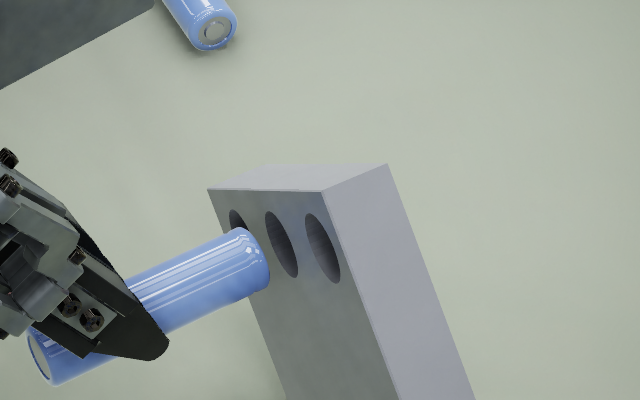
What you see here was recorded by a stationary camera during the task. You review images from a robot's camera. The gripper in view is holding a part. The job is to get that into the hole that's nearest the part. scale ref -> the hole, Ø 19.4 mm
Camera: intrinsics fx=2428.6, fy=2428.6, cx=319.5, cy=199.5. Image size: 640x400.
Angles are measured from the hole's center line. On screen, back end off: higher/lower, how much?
Lower, 2°
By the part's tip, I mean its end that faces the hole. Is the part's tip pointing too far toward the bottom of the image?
No
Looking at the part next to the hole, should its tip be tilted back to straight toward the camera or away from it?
Its tip should be tilted back toward the camera.
